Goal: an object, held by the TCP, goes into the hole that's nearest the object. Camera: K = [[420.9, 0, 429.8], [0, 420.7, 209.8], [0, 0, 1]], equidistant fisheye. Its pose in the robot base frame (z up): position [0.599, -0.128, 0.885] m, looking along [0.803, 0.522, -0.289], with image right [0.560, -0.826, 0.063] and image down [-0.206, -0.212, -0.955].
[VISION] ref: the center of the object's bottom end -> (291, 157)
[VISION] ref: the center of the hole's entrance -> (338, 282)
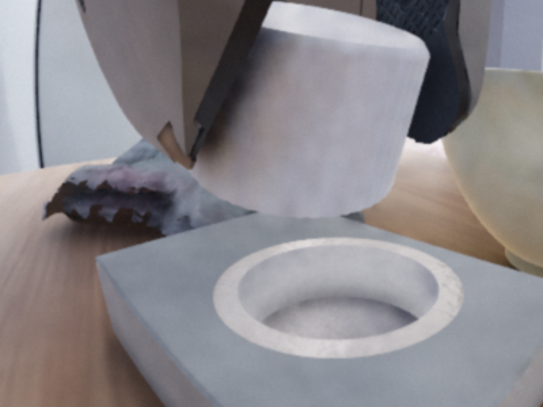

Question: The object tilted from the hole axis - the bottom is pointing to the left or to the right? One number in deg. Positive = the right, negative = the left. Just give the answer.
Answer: -9
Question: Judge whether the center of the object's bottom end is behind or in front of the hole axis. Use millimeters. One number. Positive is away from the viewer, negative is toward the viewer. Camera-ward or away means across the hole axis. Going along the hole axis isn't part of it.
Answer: -3.7
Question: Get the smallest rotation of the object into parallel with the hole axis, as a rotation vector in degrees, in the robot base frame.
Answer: [-18, 4, 0]
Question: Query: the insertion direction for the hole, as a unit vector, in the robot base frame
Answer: [0.00, 0.00, -1.00]
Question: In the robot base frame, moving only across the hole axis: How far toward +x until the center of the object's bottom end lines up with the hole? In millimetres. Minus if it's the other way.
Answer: +8.7
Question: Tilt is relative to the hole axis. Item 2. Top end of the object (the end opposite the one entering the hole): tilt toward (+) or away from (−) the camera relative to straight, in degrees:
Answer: 16°
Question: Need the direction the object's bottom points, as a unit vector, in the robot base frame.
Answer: [0.06, 0.31, -0.95]
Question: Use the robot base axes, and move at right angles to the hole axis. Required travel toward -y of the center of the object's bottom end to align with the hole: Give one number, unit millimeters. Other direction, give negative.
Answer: +2.6
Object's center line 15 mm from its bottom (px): (305, 73)
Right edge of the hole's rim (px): (435, 277)
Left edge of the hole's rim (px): (238, 285)
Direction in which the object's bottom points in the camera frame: [-0.28, 0.83, 0.48]
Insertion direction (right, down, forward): [-0.06, 0.96, 0.29]
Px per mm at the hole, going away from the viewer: 2.3
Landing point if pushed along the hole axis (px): (296, 292)
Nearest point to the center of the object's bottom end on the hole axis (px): (337, 153)
